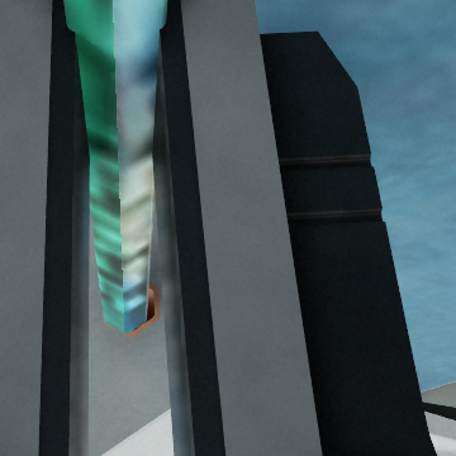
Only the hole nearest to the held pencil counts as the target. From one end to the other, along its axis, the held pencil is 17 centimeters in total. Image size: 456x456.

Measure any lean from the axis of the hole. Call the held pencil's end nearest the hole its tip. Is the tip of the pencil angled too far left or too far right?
Too far left
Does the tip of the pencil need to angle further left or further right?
Further right
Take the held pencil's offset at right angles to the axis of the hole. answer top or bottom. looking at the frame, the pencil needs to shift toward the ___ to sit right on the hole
top
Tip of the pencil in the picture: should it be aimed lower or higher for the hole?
lower
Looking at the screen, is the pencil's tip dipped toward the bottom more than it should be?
No
